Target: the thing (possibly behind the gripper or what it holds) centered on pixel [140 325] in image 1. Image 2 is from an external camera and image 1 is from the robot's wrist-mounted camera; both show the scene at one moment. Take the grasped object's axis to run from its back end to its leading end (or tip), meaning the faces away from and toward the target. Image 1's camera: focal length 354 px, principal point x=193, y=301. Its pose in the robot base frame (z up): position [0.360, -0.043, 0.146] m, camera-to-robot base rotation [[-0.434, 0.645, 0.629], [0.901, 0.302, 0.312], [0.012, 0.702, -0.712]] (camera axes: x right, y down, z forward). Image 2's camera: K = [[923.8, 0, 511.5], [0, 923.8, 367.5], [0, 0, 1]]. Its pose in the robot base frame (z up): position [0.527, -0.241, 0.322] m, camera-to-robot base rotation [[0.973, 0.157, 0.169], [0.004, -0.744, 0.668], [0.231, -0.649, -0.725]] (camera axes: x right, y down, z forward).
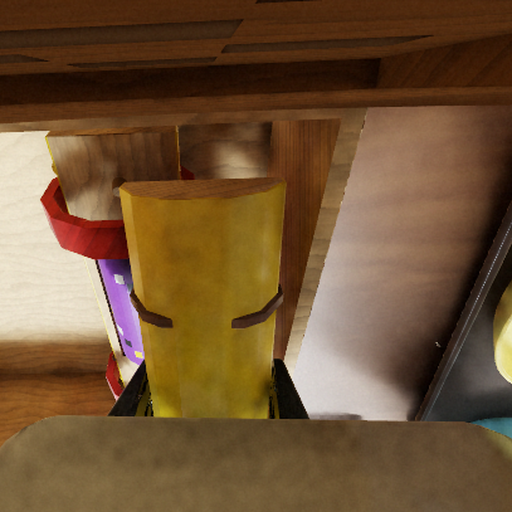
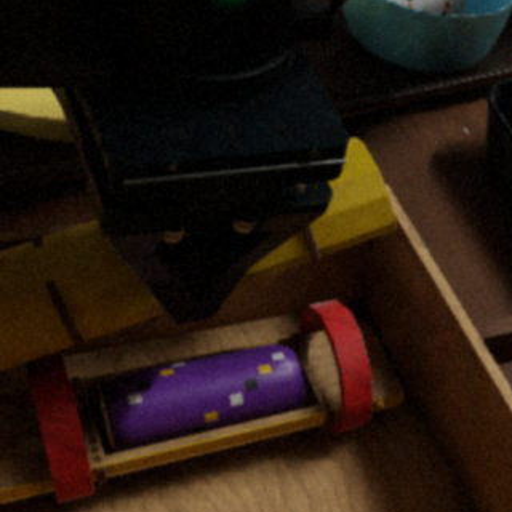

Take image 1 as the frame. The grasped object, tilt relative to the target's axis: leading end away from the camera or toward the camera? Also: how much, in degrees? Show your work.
Leading end at x=209, y=389
10 mm back along its center line: x=208, y=410
If it were straight, that would be at x=210, y=414
The difference has a component of 3.4 px toward the camera
At about 1.44 px/mm, that's 3.4 / 1.44 = 2.4 mm
Its back end leans asin(2.4 / 10) = 14° that way, so its leading end points away from the camera
Answer: Away, 14 degrees

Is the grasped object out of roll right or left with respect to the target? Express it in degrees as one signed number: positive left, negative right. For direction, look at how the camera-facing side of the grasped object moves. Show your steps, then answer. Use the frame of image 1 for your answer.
Across its leading end, its midline runs from x=149, y=388 to x=271, y=391
Matched to the target, that would run from x=149, y=387 to x=271, y=392
So it's rolled about 1° left
Answer: 1

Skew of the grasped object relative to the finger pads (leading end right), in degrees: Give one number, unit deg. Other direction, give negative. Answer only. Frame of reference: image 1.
0

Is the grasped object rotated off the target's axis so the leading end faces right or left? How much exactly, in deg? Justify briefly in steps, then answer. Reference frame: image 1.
Leading end at x=209, y=389
10 mm back along its center line: x=208, y=410
If it were straight, that would be at x=210, y=414
The difference has a component of 3.2 px left
At about 2.87 px/mm, that's 3.2 / 2.87 = 1.1 mm
Its back end leans asin(1.1 / 10) = 6° that way, so its leading end points right
Answer: Right, 6 degrees

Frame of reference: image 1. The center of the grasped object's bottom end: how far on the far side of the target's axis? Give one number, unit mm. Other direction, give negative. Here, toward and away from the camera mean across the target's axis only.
-2.1
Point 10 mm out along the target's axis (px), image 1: x=138, y=343
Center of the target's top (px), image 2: x=204, y=372
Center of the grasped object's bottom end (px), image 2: x=184, y=257
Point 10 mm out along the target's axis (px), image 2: x=204, y=354
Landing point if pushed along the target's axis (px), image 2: x=186, y=318
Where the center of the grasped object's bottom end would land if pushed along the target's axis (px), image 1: x=206, y=324
